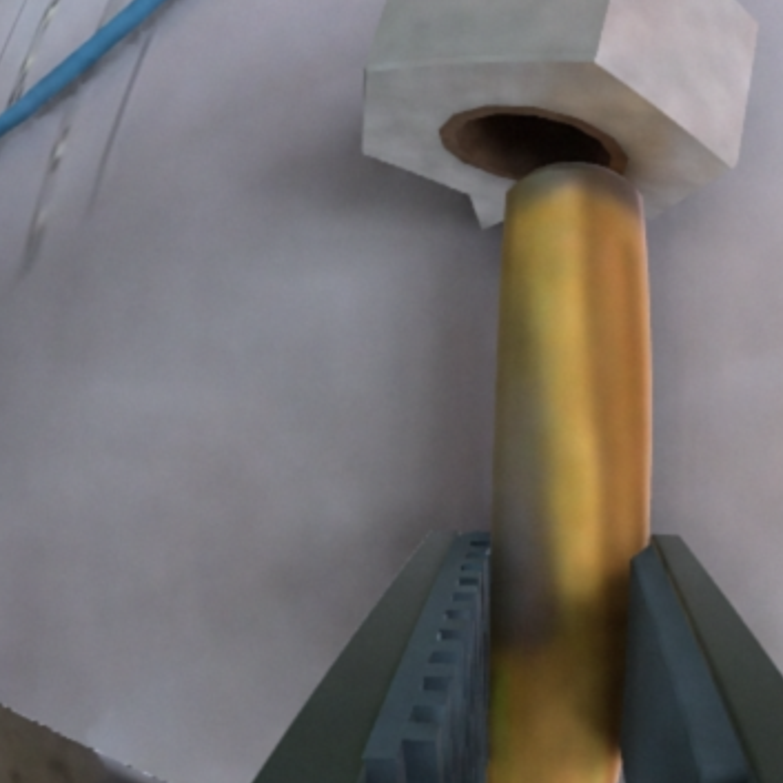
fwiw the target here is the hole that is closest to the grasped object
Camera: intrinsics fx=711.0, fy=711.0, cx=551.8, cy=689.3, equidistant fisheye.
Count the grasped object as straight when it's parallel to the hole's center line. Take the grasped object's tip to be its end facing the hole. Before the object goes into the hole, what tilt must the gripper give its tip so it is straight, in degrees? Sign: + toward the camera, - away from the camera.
+2.0°
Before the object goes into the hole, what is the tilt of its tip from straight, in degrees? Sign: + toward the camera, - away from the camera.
-2.0°
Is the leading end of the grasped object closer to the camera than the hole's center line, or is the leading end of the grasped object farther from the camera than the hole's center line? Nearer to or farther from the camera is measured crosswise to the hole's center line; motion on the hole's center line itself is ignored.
Farther
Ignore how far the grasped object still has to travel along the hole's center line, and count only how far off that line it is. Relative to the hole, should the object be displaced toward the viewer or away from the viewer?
Toward the viewer
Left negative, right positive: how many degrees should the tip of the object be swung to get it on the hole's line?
7.3°
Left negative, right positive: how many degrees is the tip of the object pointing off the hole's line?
-7.3°
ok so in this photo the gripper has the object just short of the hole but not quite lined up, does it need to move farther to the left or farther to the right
farther to the left
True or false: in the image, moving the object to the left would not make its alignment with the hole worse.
True
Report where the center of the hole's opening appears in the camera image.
(533, 149)
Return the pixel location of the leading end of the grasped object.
(577, 179)
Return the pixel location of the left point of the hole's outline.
(454, 138)
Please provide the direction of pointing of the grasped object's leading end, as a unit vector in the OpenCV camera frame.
[0.05, -0.96, -0.28]
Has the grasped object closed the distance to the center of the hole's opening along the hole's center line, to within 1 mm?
Yes
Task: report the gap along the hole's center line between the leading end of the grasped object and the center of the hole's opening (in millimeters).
1 mm
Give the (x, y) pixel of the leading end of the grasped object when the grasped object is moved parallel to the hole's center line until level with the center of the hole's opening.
(578, 172)
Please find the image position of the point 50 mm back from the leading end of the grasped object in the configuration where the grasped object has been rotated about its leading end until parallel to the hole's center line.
(499, 585)
